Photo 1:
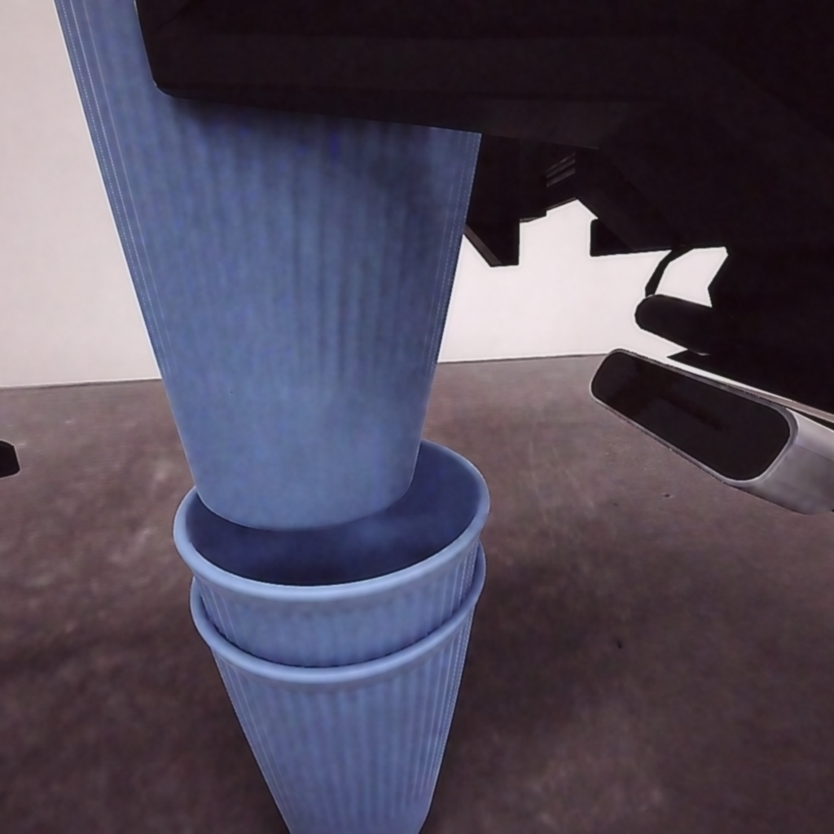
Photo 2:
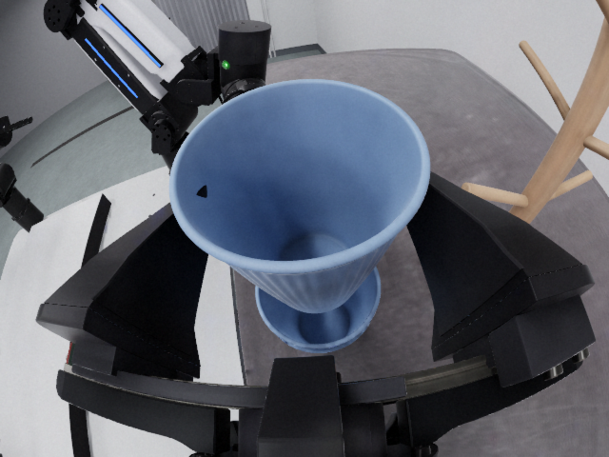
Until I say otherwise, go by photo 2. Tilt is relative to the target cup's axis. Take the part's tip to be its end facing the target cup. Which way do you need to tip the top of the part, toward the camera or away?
away

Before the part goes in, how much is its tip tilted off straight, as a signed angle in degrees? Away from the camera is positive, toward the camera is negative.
+3.3°

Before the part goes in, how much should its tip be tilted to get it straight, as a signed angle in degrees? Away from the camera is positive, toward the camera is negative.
-3.3°

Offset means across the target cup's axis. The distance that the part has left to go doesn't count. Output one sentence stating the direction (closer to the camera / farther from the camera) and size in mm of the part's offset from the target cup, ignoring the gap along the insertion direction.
The part is 8 mm farther from the camera.

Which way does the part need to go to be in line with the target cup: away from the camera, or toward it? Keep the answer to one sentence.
It needs to go toward the camera.

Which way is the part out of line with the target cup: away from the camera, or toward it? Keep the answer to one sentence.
It is out of line away from the camera.
